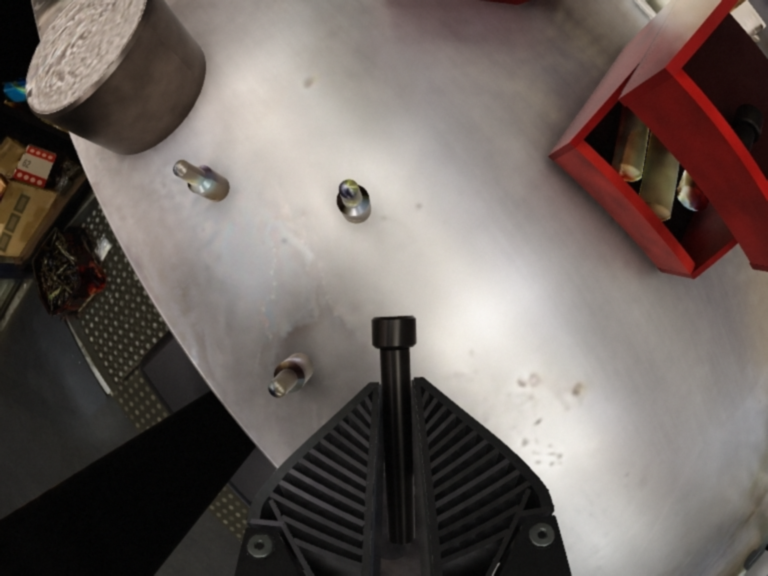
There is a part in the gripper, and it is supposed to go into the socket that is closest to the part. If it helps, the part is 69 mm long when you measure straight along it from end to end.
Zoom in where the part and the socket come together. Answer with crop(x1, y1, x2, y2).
crop(310, 426, 460, 576)
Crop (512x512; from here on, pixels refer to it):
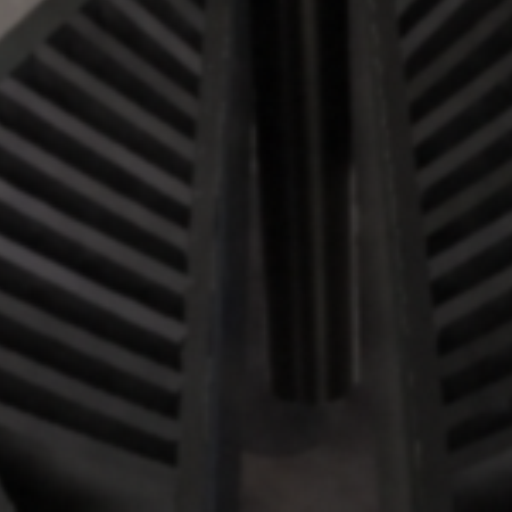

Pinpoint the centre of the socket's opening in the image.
[274, 398]

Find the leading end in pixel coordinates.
[312, 383]

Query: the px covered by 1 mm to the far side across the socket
8.8

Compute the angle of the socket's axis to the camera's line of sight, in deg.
29°

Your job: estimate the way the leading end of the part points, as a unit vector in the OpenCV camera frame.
[0.04, 1.00, -0.06]

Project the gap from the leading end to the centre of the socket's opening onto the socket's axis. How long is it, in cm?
0.35 cm

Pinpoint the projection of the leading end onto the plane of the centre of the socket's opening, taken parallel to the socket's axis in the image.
[310, 401]

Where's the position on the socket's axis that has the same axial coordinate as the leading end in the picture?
[275, 380]

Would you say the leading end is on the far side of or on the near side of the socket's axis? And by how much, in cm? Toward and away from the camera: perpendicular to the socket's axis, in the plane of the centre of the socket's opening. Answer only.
near side, 0.01 cm

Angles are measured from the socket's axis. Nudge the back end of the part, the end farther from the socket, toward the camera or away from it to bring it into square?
Toward the camera

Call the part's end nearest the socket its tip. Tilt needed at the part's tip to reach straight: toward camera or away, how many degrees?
Away, 25°

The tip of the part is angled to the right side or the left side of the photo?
It is angled to the right side.

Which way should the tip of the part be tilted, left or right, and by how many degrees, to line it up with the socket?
Left, 5 degrees

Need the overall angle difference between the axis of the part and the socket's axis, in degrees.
25°
